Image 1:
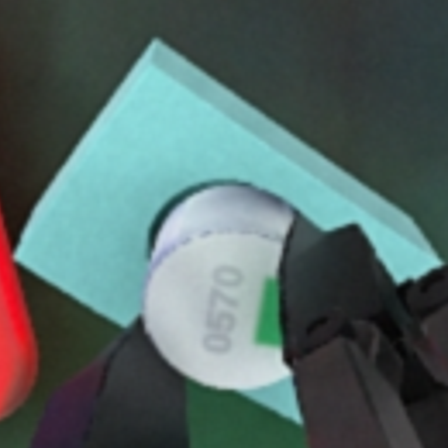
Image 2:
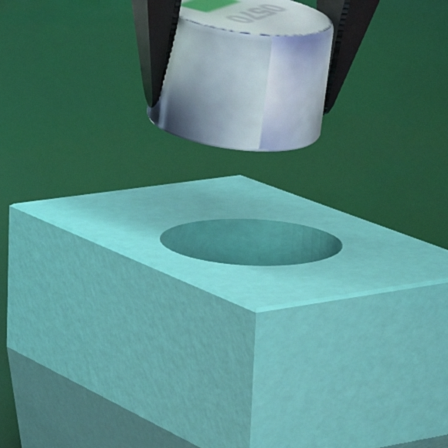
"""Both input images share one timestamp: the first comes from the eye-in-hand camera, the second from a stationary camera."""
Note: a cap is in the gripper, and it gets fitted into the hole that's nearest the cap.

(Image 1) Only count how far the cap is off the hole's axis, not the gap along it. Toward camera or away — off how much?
9.0 mm toward the camera.

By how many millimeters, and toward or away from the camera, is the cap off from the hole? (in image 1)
9.0 mm toward the camera.

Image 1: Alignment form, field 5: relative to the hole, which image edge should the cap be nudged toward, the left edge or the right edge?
Left edge

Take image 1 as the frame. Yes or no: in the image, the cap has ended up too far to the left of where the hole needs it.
No

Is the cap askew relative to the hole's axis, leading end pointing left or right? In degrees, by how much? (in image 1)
Right, 6 deg

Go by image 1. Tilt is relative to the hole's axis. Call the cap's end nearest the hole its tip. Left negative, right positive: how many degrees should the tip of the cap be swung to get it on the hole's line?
-6°

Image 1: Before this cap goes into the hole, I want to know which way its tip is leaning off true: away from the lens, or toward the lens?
Away from the lens

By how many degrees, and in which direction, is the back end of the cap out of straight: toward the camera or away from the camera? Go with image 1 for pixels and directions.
3°, toward the camera
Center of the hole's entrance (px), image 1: [222, 251]
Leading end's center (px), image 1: [237, 262]
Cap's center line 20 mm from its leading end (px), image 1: [232, 310]
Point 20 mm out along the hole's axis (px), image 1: [228, 293]
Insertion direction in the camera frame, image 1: [-0.16, -0.22, 0.96]
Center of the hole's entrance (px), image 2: [251, 241]
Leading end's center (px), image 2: [233, 124]
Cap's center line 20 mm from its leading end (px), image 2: [247, 19]
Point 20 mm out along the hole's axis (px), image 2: [255, 138]
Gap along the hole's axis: 24.3 mm
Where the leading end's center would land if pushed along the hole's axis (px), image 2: [227, 251]
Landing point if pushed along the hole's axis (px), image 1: [229, 213]

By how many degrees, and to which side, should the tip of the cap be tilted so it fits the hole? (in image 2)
5° to the right

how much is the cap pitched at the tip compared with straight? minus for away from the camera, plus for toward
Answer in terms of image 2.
-4°
